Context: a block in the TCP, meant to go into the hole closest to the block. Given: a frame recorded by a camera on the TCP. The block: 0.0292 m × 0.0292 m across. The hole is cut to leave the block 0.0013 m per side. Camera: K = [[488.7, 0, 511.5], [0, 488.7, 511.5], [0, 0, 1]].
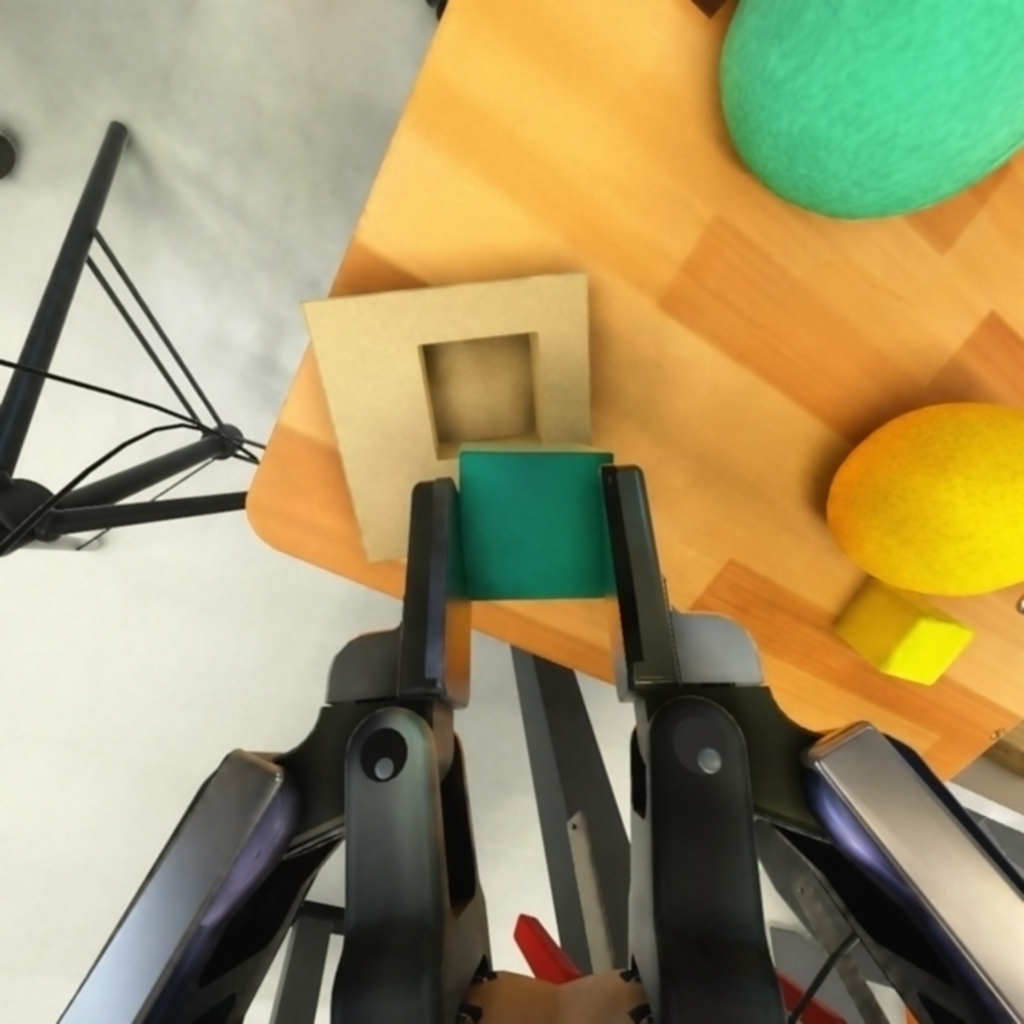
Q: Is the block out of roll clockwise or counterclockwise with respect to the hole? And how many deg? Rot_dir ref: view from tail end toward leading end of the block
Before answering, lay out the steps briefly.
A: Across its leading end, its midline runs from (460, 501) to (577, 501)
Matched to the hole, that would run from (461, 509) to (577, 493)
So it's rolled about 8° clockwise
Answer: Clockwise, 8 degrees
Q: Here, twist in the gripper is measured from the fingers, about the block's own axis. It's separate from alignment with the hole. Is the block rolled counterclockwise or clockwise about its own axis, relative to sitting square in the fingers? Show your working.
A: Across its leading end, its midline runs from (460, 501) to (577, 501)
Square in the fingers, that would run from (461, 507) to (577, 495)
So it's rolled about 6° clockwise
Answer: Clockwise
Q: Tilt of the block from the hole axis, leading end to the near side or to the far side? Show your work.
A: Leading end at (519, 501)
20 mm back along its center line: (530, 518)
If it were straight, that would be at (531, 538)
The difference has a component of 18.1 px to the near side
At about 4.21 px/mm, that's 18.1 / 4.21 = 4.3 mm
Its tail end leans asin(4.3 / 20) = 12° that way, so its leading end points to the far side
Answer: Far side
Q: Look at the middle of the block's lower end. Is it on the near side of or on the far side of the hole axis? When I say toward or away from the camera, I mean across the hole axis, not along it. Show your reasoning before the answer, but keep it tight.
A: Leading end at (519, 501), hole at (485, 398)
Gap along the axis ≈ 23.4 mm
Pushed straight in, it lands at (509, 470)
Its miss has a component of 75.4 px to the far side
Scale that way ≈ 3.44 px/mm
Offset = 75.4 / 3.44 = 21.9 mm
Answer: Far side
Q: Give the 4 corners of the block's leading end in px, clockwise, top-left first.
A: (460, 441), (579, 442), (575, 557), (461, 558)
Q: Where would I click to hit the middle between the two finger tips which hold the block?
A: (528, 499)
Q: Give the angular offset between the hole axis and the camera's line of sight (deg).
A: 12 degrees
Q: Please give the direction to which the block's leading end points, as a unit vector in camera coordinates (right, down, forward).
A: [-0.09, -0.20, 0.98]
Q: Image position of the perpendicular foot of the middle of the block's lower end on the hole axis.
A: (491, 419)
